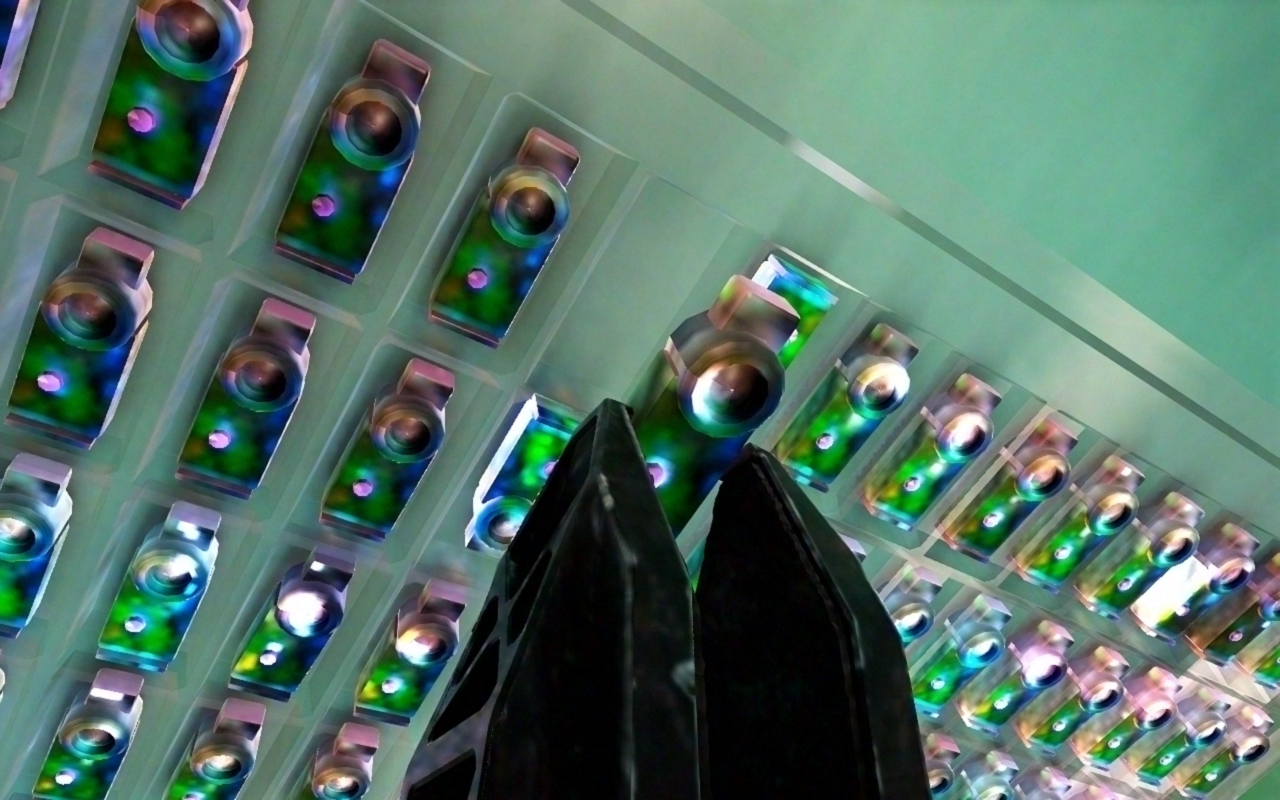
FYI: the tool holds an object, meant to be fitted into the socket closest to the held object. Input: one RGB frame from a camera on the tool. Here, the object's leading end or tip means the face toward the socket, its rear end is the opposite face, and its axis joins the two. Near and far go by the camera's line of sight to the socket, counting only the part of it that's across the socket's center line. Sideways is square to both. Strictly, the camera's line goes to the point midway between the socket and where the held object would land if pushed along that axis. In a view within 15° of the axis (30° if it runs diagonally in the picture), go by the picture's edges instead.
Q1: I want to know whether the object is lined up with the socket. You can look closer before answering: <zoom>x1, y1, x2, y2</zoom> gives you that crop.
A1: <zoom>290, 0, 970, 680</zoom>
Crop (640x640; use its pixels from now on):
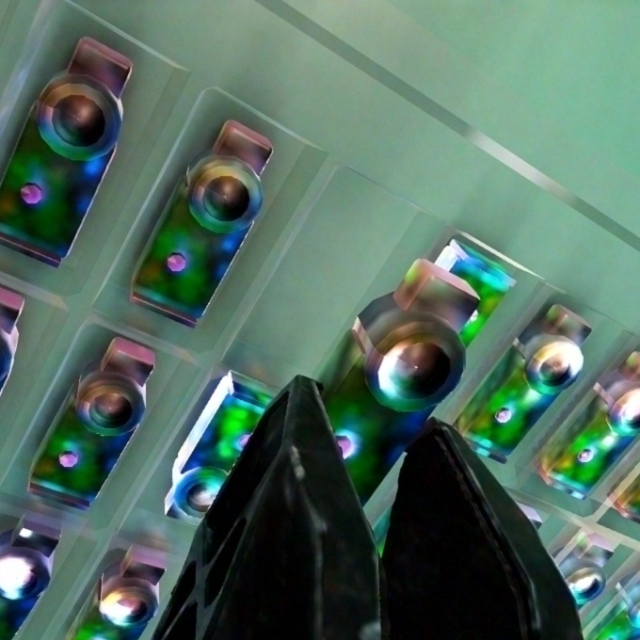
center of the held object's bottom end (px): (369, 376)
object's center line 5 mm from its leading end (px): (379, 397)
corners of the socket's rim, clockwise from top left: (342, 159), (446, 221), (322, 406), (219, 362)
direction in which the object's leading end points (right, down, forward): [-0.20, -0.50, 0.84]
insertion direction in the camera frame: [-0.19, -0.50, 0.84]
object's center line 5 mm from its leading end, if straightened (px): (379, 397)
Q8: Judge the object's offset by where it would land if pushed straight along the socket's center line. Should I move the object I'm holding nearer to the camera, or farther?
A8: I should move it farther.
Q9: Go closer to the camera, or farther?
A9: Farther.
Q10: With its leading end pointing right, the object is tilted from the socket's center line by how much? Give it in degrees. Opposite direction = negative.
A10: -0.4
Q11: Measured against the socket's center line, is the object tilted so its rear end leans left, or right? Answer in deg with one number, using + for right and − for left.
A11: 0.4
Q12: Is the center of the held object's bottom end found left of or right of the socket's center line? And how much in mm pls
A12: left, 0.2 mm
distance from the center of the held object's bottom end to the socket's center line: 7.7 mm
